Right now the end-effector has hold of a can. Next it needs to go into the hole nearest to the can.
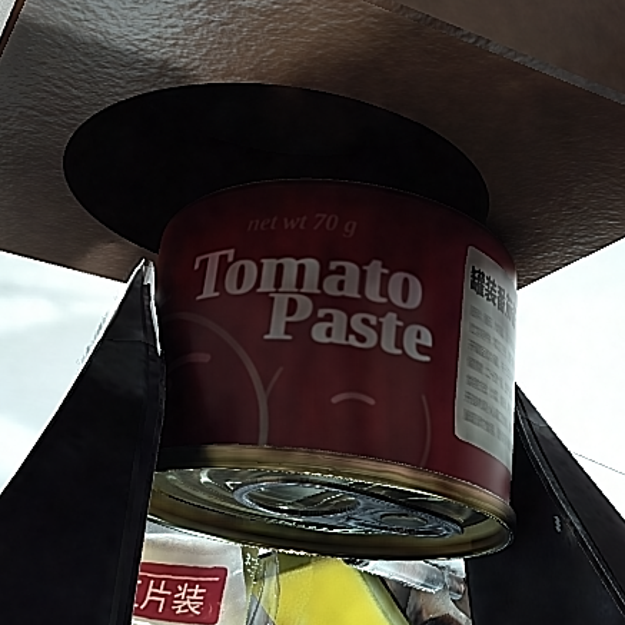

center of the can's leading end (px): [337, 261]
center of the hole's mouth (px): [275, 200]
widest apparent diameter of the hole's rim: 428 px
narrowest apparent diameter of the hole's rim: 195 px
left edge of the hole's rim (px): [65, 179]
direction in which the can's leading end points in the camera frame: [0.11, -0.91, 0.40]
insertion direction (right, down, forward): [0.09, -0.92, 0.38]
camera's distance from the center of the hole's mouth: 14.6 cm
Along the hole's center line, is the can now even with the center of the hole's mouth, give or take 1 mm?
yes
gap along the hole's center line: 1 mm
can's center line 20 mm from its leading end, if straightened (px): [326, 391]
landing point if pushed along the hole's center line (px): [338, 256]
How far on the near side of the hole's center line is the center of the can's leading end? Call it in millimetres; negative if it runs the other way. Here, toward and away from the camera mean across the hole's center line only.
-16
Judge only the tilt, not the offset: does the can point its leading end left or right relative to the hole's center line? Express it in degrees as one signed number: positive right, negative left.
1
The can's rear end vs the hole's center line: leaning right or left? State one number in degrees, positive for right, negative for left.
-1
